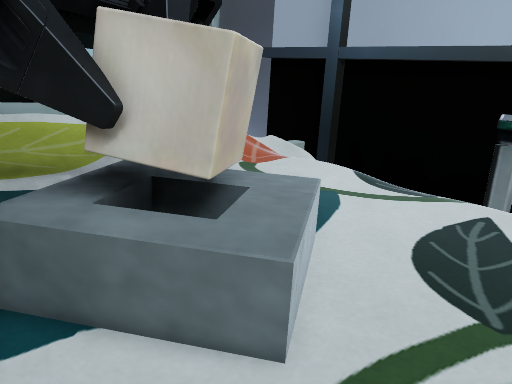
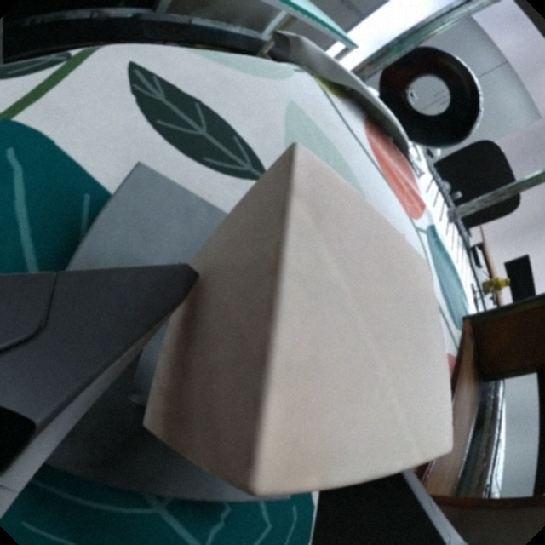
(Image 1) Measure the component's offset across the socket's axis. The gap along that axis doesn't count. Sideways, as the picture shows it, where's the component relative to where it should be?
Too far left
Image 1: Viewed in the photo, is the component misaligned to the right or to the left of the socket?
Left
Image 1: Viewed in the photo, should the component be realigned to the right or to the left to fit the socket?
Right
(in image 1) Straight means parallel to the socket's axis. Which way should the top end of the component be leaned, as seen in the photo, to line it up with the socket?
Left
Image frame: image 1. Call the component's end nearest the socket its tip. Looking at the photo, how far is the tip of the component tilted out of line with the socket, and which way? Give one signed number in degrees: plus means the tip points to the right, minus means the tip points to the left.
-7°
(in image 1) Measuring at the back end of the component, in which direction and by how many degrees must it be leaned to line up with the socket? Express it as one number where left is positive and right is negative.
+7°
